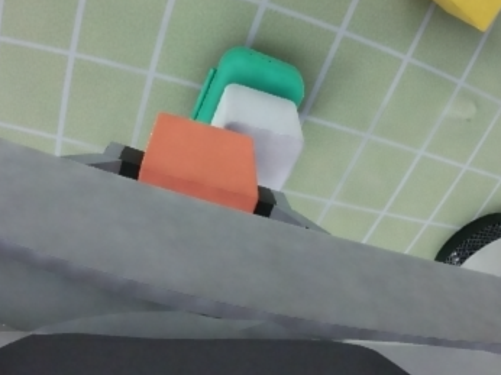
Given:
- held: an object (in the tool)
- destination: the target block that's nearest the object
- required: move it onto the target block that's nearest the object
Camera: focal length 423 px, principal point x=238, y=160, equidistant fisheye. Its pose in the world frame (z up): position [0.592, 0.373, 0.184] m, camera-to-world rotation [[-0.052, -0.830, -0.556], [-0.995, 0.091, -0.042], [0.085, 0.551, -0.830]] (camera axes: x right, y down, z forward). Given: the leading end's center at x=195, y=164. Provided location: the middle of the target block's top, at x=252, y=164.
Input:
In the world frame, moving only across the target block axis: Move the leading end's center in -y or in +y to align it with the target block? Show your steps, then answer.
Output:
Move right ≈ 21.2 mm, along [0.01, -1.00, 0.00]
Move away from the camera ≈ 5.8 mm, along [-1.00, -0.01, 0.00]
y: 21.2 × -1.0 + 5.8 × -0.01 = -21.3 mm
=> -y
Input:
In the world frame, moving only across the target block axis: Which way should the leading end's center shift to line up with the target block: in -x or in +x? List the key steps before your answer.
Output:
Move right ≈ 21.2 mm, along [0.01, -1.00, 0.00]
Move away from the camera ≈ 5.8 mm, along [-1.00, -0.01, 0.00]
x: 21.2 × 0.01 + 5.8 × -1.0 = -5.6 mm
=> -x
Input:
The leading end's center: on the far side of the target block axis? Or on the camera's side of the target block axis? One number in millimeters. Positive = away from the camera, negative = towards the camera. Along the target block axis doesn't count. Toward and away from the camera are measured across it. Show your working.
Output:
Leading end at x=195, y=164, target block at x=252, y=164
Gap along the axis ≈ 4.3 mm
Pushed straight on, it lands at x=195, y=157
Its miss has a component of 12.7 px towards the camera
Scale that way ≈ 2.19 px/mm
Offset = 12.7 / 2.19 = 5.8 mm
=> -5.8
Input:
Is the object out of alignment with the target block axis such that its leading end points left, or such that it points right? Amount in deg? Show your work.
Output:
Leading end at x=195, y=164
10 mm back along its center line: x=192, y=180
If it were straight, that would be at x=195, y=180
The difference has a component of 2.7 px left
At about 2.85 px/mm, that's 2.7 / 2.85 = 0.9 mm
Its rear end leans asin(0.9 / 10) = 5° that way, so its leading end points right
=> 5° right
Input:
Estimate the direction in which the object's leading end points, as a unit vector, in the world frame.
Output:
[-0.01, -0.10, -1.00]
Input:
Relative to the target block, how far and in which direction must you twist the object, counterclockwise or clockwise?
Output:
Twist it 4° clockwise.
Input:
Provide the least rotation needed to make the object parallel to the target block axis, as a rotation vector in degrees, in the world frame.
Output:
[6, -1, 0]
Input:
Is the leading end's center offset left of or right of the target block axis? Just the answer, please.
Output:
left
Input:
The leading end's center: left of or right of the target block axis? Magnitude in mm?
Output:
21.2 mm left
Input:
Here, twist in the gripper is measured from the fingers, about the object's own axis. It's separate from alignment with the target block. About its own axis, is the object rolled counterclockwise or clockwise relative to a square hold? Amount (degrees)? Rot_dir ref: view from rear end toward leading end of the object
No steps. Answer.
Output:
4° counterclockwise
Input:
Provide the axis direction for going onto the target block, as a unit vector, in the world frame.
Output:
[0.00, 0.00, -1.00]
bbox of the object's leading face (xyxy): [142, 111, 254, 210]
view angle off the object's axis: 34°
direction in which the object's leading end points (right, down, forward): [0.01, -0.55, 0.84]
